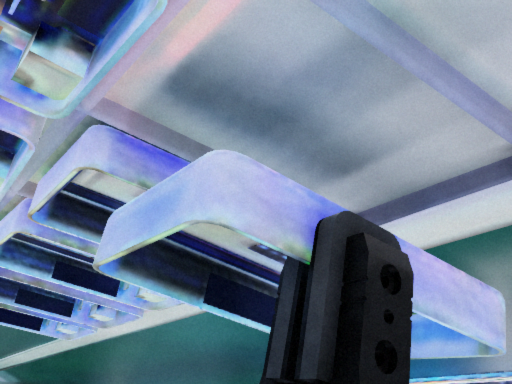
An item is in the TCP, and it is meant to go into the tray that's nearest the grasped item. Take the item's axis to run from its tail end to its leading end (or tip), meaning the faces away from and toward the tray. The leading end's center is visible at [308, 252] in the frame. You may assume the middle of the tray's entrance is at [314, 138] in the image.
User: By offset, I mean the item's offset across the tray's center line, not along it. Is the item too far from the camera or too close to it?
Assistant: Too far from the camera, by 10 mm.

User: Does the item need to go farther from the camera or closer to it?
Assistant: Closer to the camera, by 10 mm.

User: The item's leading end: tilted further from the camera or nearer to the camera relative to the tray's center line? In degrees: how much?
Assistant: 1 degree nearer

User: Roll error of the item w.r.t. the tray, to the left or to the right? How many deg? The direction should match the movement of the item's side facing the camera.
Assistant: 1 degree left

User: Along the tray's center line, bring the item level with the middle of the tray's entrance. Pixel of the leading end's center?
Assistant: [315, 156]

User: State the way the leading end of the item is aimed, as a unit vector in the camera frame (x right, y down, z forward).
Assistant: [0.18, -0.88, 0.44]

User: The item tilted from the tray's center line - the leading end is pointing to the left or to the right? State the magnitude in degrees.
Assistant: 4 degrees right

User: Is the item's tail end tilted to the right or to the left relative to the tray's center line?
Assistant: left
